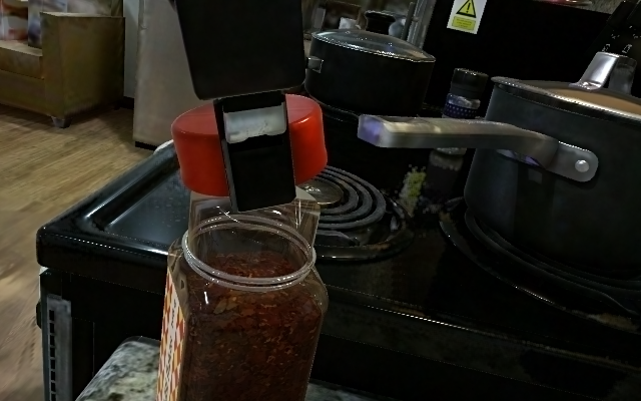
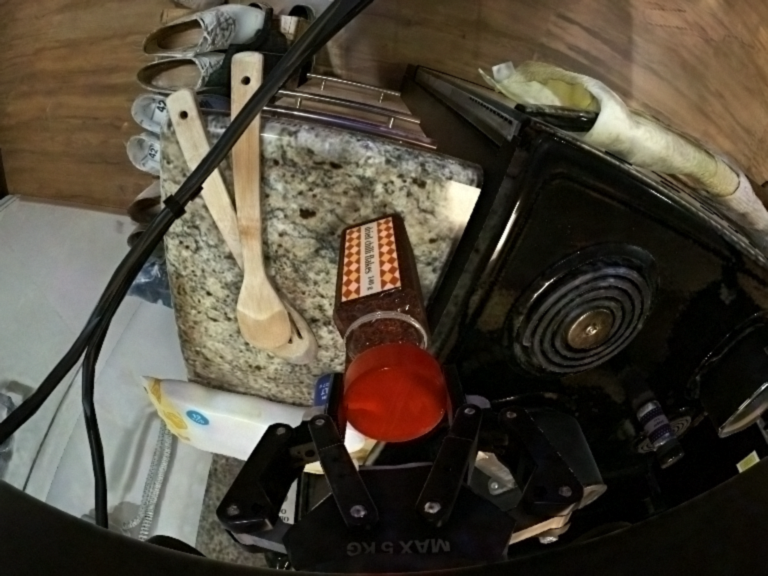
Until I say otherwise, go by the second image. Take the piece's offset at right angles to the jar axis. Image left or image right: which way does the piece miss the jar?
Image right
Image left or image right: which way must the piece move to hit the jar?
Image left
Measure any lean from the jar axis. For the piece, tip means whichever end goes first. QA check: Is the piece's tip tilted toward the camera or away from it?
The tip is tilted 16° away from the camera.
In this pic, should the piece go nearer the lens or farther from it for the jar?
Farther
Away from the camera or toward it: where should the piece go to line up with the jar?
Away from it
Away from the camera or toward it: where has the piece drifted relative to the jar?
Toward it
